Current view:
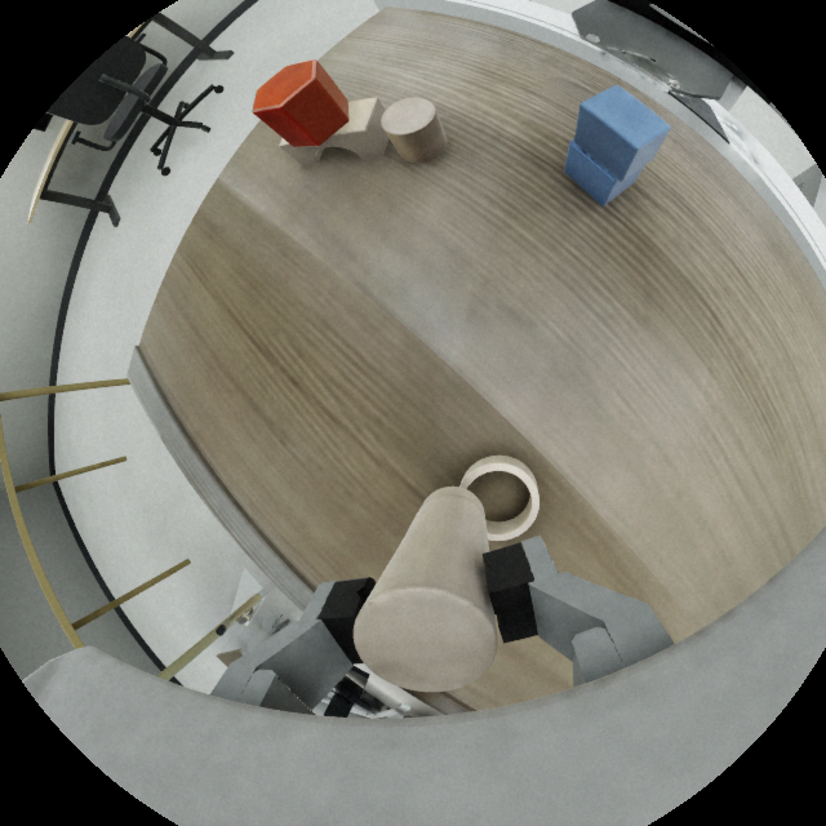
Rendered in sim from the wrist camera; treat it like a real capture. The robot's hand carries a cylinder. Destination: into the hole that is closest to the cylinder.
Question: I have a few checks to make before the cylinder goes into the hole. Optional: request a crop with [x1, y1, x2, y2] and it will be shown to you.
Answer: [240, 380, 590, 730]
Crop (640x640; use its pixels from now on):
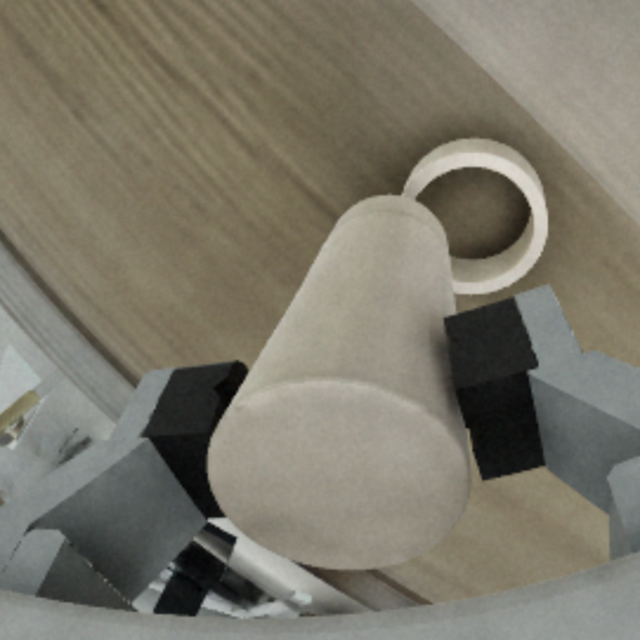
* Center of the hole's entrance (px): (471, 227)
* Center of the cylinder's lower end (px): (388, 252)
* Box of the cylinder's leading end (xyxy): [329, 194, 447, 307]
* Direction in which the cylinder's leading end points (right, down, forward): [0.17, 0.02, 0.99]
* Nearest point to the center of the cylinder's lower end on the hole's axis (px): (468, 248)
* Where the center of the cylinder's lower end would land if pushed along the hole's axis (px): (396, 231)
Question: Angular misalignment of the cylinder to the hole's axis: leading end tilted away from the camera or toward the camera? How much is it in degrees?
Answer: Away, 9.8 deg
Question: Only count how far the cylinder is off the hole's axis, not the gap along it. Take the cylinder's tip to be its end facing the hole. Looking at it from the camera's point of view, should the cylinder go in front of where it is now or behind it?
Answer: front
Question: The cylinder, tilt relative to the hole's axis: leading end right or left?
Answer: Left
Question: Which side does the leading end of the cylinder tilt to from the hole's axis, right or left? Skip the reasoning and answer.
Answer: Left
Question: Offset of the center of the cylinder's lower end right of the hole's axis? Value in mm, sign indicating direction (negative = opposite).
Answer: -18.7
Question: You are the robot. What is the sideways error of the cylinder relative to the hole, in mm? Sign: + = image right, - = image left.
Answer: -18.7 mm
